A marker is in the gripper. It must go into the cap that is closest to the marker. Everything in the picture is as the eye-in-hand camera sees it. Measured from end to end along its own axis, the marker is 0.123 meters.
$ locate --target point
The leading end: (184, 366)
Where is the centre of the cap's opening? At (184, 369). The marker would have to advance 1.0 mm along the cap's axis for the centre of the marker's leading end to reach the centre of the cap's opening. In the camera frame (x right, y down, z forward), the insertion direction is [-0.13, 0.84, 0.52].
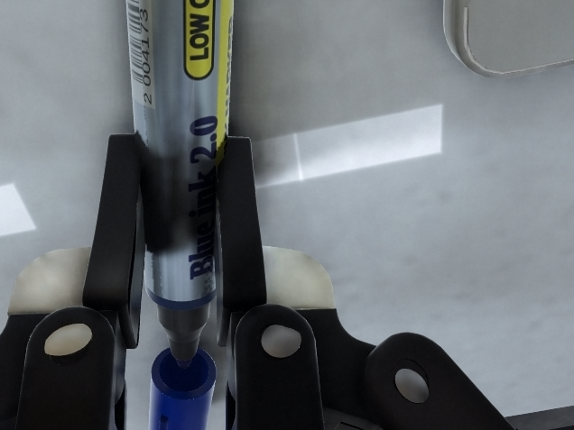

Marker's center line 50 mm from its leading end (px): (182, 219)
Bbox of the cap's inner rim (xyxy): [158, 349, 208, 392]
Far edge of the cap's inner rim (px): (186, 349)
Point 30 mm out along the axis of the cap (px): (193, 289)
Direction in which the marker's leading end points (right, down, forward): [-0.05, 0.85, 0.53]
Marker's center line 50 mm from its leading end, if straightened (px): (201, 220)
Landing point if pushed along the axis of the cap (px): (183, 369)

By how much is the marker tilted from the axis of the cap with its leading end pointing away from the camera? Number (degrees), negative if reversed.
0

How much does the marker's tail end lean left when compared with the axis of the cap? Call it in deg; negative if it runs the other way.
+5

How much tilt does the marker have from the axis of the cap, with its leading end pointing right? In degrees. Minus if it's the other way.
+5
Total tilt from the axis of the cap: 5°
